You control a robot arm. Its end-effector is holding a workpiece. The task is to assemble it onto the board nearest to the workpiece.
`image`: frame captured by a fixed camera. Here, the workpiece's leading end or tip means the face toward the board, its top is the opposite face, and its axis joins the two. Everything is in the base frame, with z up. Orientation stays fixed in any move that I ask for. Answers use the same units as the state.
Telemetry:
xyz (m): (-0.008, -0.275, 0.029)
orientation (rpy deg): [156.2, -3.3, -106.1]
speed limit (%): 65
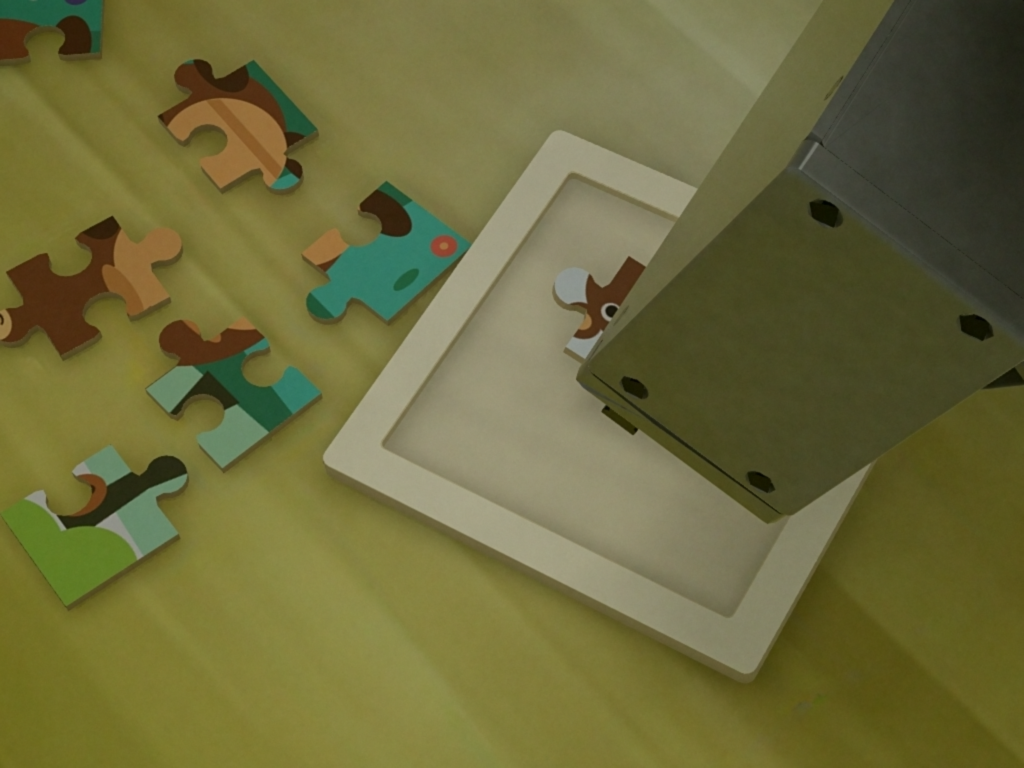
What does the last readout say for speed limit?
65%
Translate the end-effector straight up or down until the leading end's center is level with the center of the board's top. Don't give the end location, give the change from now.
(0.000, 0.000, -0.019)
